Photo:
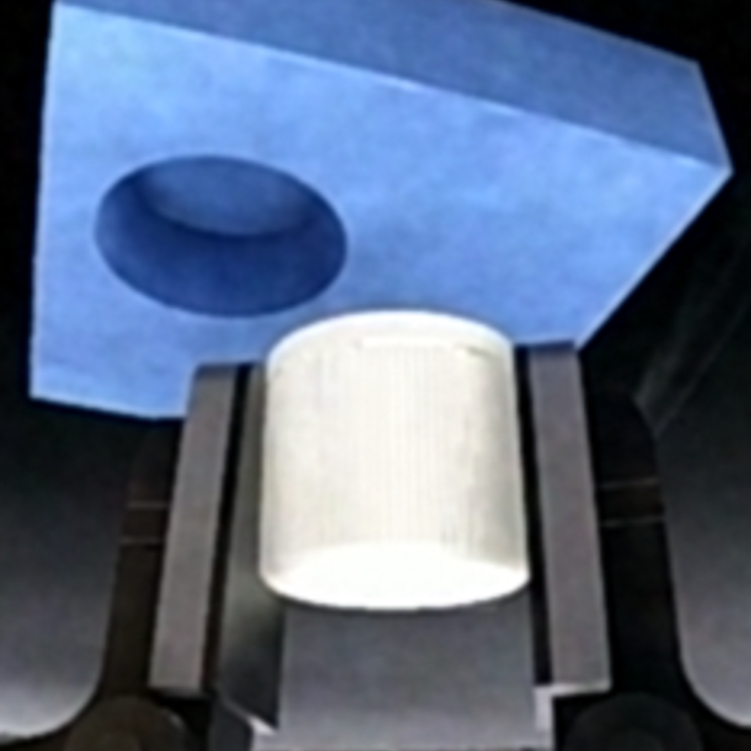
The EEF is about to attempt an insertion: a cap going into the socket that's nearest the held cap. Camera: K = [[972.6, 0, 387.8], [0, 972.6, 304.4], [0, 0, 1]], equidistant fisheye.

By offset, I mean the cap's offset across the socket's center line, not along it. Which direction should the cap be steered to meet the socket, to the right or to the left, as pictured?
It should be steered to the left.
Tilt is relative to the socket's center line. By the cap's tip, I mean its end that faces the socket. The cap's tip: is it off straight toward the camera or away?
Toward, by 7°.
